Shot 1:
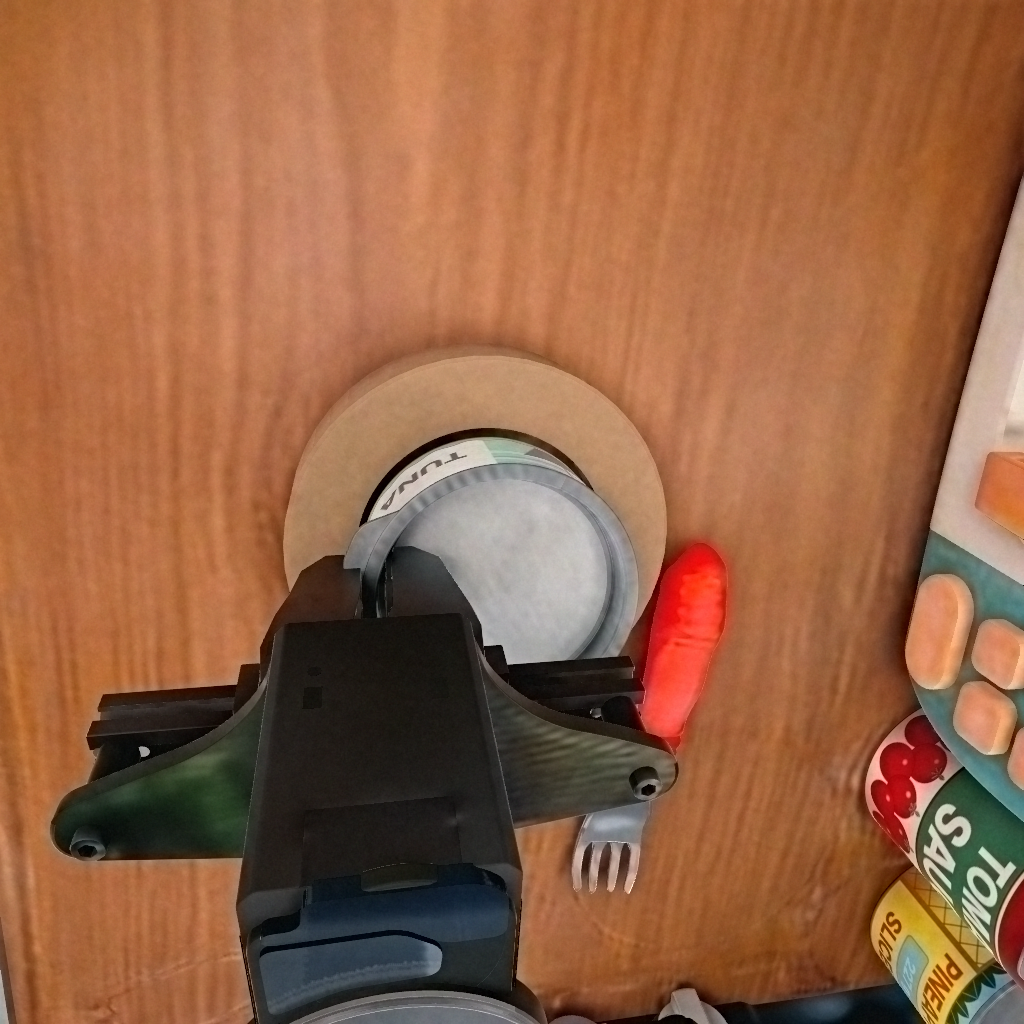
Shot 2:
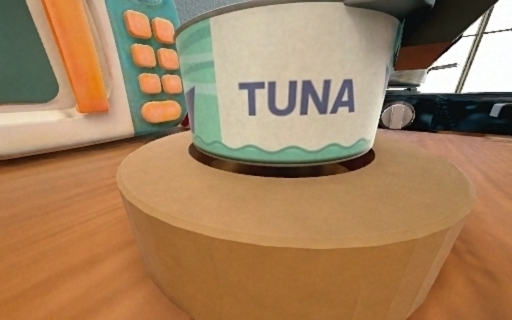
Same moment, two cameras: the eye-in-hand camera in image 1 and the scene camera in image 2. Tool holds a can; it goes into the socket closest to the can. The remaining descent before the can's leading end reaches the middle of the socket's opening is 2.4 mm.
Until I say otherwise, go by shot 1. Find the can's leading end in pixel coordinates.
(483, 553)
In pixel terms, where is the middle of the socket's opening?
(483, 550)
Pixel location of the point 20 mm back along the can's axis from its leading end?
(495, 581)
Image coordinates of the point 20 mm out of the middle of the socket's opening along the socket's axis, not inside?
(495, 580)
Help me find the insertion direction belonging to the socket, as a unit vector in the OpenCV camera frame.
[-0.18, -0.34, 0.92]
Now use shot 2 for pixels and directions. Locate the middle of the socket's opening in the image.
(276, 141)
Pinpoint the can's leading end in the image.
(277, 135)
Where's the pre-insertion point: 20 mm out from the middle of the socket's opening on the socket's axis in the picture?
(278, 89)
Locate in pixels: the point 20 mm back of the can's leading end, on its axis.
(278, 81)
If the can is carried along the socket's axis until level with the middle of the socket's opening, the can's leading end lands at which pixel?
(277, 141)
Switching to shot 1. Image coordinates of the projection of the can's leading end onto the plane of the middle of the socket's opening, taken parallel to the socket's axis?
(481, 550)
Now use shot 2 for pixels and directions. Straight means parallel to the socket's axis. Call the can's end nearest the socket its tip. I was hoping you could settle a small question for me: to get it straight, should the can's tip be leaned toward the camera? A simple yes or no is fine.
Yes
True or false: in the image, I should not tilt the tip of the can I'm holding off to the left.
False
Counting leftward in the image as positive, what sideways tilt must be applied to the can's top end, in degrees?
-2°
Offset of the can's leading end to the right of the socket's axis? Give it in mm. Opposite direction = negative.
0.4
